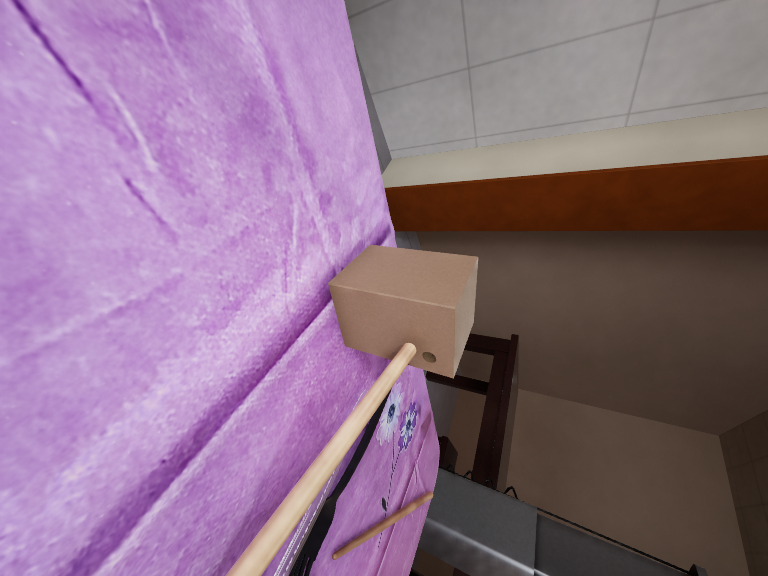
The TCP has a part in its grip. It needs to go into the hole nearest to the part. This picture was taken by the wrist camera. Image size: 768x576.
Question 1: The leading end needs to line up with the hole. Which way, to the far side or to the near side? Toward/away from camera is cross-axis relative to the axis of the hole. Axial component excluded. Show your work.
Leading end at (410, 348), hole at (429, 357)
Gap along the axis ≈ 4.3 mm
Pushed straight in, it lands at (413, 342)
Its miss has a component of 5.3 px to the near side
Scale that way ≈ 1.14 px/mm
Offset = 5.3 / 1.14 = 4.6 mm
So: far side

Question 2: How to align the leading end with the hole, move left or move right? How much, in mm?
11.4 mm right

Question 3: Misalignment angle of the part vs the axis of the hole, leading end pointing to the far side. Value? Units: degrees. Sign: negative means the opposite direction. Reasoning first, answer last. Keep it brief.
If it were straight, the part would be seen about 51° from end-on
It's seen about 44° from end-on
Its tail end leans 51 - 44 = 7° to the near side, so its leading end points to the far side
So: 7
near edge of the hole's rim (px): (431, 353)
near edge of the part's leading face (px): (412, 343)
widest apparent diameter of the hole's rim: 15 px
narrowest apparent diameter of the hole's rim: 9 px
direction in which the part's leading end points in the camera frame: [0.48, -0.40, 0.78]
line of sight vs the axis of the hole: 51 degrees
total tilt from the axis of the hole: 9 degrees
